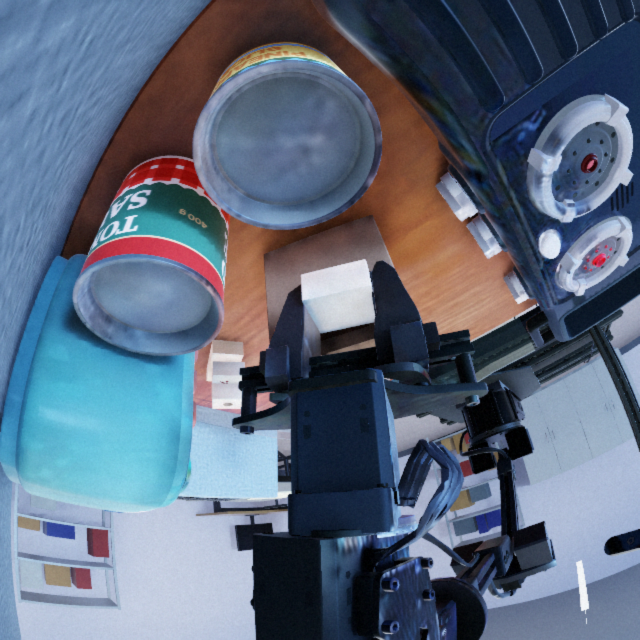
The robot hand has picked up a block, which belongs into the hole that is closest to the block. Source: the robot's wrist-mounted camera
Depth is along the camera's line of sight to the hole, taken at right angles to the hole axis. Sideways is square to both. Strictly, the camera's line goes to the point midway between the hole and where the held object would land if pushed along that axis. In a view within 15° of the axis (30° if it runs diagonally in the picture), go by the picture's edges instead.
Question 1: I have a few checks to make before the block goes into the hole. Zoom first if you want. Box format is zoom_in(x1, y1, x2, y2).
zoom_in(240, 190, 420, 370)
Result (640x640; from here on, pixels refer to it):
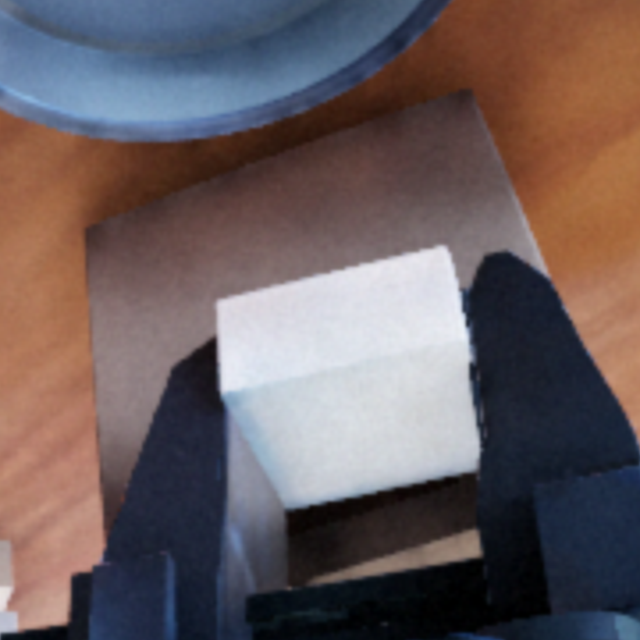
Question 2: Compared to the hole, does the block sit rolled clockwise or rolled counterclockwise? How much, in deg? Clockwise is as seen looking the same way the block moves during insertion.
clockwise, 5 deg
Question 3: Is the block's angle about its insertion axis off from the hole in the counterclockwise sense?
No.
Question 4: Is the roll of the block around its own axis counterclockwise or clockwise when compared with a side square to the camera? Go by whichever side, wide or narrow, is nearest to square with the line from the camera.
clockwise
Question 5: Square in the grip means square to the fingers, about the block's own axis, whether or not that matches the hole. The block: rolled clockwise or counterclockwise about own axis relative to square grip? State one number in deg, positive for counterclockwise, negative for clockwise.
2
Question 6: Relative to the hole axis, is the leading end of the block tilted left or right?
left
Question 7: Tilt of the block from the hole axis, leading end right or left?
left
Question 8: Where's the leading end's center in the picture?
(385, 444)
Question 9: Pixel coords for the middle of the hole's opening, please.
(343, 468)
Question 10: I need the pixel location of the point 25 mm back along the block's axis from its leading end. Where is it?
(343, 338)
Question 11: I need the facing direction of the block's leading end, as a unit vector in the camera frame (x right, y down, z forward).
[0.28, 0.52, 0.81]
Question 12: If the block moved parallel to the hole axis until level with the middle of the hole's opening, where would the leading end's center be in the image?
(389, 451)
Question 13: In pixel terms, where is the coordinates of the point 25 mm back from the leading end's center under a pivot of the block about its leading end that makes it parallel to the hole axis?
(333, 343)
